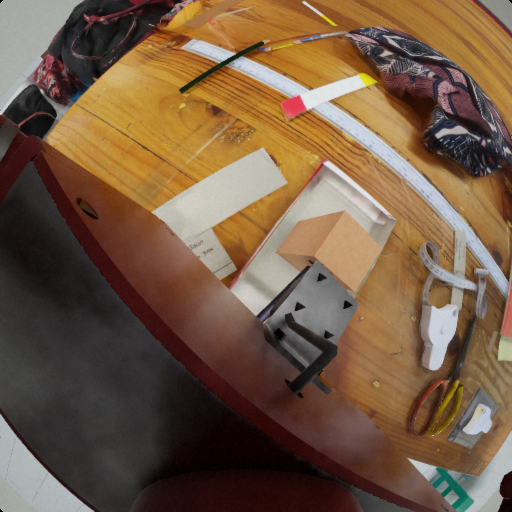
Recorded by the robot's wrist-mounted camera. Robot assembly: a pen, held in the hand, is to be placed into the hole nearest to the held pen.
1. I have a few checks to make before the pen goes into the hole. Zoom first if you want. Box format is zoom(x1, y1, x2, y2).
zoom(260, 210, 360, 310)
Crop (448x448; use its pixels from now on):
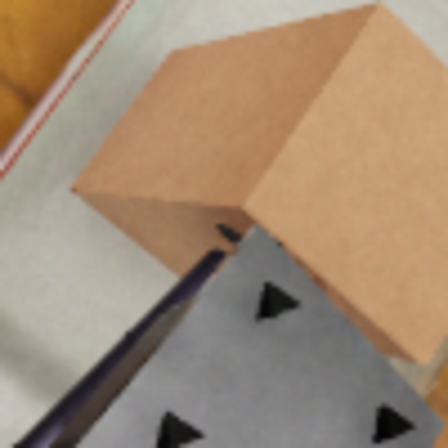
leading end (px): (228, 258)
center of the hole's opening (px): (242, 243)
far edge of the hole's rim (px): (239, 247)
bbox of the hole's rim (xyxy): [219, 226, 264, 259]
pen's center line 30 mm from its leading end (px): (98, 392)
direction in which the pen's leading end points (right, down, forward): [0.71, -0.70, 0.05]
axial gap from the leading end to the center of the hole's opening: 3.0 mm
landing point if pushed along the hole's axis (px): (239, 244)

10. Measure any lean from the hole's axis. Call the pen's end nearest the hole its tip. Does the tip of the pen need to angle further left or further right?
Further left

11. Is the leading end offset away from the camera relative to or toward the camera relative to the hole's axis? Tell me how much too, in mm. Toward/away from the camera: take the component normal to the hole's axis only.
Can't tell exactly from this view: somewhere between 2.0 mm toward and 13.0 mm away. I'd look again from closer, or from another side.
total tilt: 8 degrees
